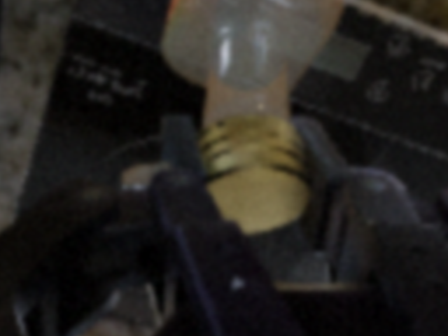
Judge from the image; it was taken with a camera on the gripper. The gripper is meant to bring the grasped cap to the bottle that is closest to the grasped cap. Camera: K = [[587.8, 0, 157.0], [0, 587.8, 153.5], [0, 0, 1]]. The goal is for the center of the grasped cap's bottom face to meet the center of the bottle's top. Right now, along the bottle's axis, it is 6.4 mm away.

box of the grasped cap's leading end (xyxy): [186, 113, 302, 185]
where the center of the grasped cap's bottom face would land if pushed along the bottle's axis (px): (244, 137)

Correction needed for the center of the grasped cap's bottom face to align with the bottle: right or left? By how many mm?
0 mm

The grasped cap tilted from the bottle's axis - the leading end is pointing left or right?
left
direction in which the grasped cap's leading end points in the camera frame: [-0.03, -0.78, 0.62]
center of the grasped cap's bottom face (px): (243, 152)
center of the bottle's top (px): (245, 142)
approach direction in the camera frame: [0.13, -0.64, 0.75]

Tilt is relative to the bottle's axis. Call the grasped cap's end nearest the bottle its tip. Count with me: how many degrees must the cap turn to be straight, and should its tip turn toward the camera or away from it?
12 degrees, away from the camera.

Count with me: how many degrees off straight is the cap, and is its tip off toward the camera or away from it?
12 degrees, toward the camera.
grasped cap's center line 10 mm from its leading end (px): (248, 182)

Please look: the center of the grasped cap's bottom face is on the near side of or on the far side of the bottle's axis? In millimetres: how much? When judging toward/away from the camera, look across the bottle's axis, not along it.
2 mm to the near side
